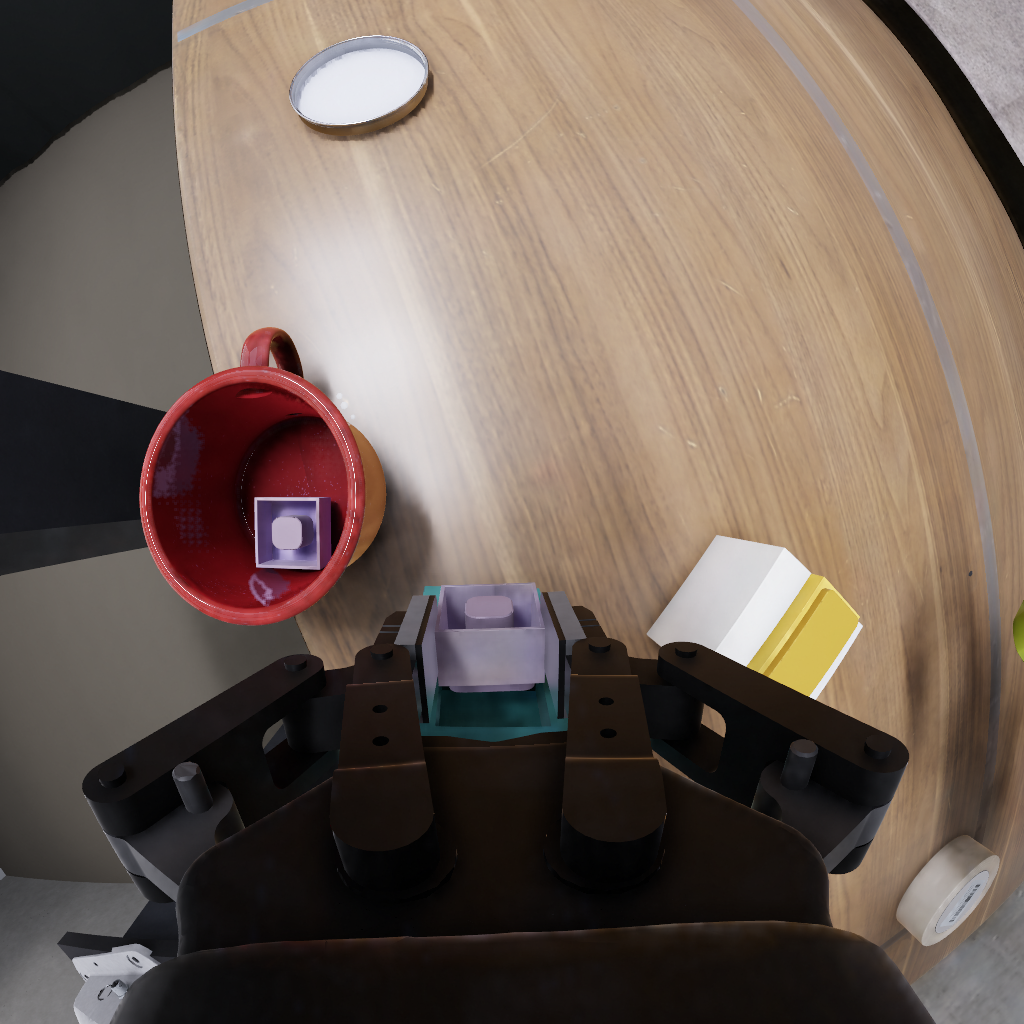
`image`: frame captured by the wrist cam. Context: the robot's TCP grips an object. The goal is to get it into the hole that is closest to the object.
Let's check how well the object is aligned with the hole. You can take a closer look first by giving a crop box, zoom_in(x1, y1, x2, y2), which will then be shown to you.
zoom_in(340, 550, 580, 790)
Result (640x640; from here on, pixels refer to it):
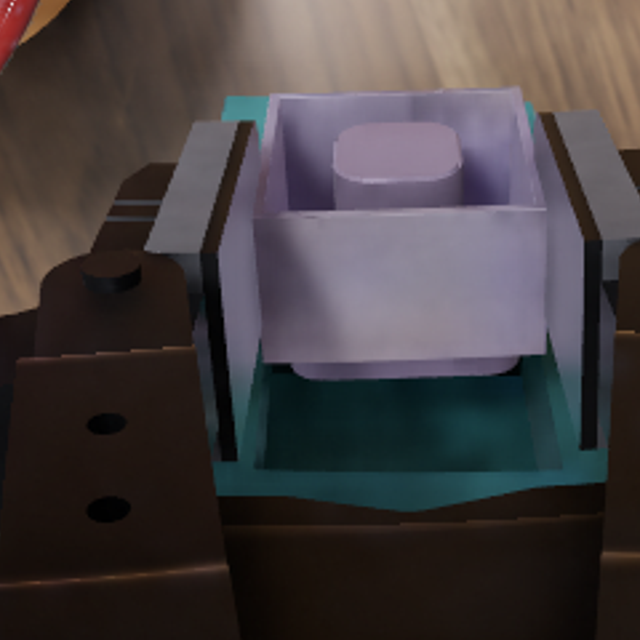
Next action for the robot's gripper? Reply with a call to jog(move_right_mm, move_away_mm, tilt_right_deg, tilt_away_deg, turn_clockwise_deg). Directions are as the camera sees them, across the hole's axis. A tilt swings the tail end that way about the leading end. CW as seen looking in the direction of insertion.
jog(0.4, -2.6, 4, -2, -1)
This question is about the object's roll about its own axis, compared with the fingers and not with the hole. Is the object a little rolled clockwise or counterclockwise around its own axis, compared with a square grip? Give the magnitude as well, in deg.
0 degrees
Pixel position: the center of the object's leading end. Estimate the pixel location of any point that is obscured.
[403, 316]
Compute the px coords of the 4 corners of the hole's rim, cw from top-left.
[268, 293], [529, 295], [563, 470], [253, 469]
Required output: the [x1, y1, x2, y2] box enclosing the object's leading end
[290, 256, 521, 382]
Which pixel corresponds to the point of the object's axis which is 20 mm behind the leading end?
[398, 175]
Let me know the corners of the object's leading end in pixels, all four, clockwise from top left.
[301, 263], [502, 256], [521, 375], [290, 382]
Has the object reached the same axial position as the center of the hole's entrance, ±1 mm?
No
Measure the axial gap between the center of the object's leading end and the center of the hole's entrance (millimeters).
7.6 mm
